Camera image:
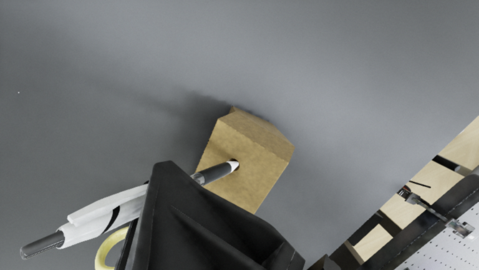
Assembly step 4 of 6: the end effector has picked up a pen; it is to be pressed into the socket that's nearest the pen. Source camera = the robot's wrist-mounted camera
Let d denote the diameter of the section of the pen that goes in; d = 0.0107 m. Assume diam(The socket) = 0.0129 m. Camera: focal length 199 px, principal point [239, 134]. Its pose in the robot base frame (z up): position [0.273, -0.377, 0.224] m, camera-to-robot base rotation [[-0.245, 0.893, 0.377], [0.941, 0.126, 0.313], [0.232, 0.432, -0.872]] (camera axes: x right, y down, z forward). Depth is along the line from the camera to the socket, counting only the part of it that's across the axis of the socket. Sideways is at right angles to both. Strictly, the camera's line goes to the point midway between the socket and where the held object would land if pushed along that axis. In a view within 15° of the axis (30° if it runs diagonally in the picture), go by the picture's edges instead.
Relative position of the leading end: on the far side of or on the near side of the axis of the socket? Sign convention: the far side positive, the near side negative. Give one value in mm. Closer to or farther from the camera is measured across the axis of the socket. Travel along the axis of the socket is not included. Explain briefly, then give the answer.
Leading end at [237, 163], socket at [233, 164]
Gap along the axis ≈ 2.2 mm
Pushed straight in, it lands at [238, 162]
Its miss has a component of 4.8 px to the near side
Scale that way ≈ 0.89 px/mm
Offset = 4.8 / 0.89 = 5.4 mm
Answer: -5.4
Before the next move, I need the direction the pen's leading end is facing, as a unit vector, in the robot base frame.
[0.14, 0.71, -0.69]
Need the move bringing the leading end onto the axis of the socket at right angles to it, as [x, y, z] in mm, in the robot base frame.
[4.1, -3.2, -2.4]
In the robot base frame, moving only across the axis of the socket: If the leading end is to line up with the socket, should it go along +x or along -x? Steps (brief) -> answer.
Move right ≈ -1.8 mm, along [0.42, 0.73, 0.54]
Move to the far side ≈ 5.4 mm, along [0.91, -0.34, -0.25]
x: -1.8 × 0.42 + 5.4 × 0.91 = 4.2 mm
Answer: +x
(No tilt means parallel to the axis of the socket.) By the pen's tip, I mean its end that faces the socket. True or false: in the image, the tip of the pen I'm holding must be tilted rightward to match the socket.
False
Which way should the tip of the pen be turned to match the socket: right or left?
Left
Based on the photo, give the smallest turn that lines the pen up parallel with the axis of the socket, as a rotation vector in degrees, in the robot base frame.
[-9, 7, 5]
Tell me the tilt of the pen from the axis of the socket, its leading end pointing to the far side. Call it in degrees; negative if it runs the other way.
4
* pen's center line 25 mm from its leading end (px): [222, 169]
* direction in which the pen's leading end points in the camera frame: [0.48, -0.08, 0.87]
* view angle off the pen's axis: 32°
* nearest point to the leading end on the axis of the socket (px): [232, 165]
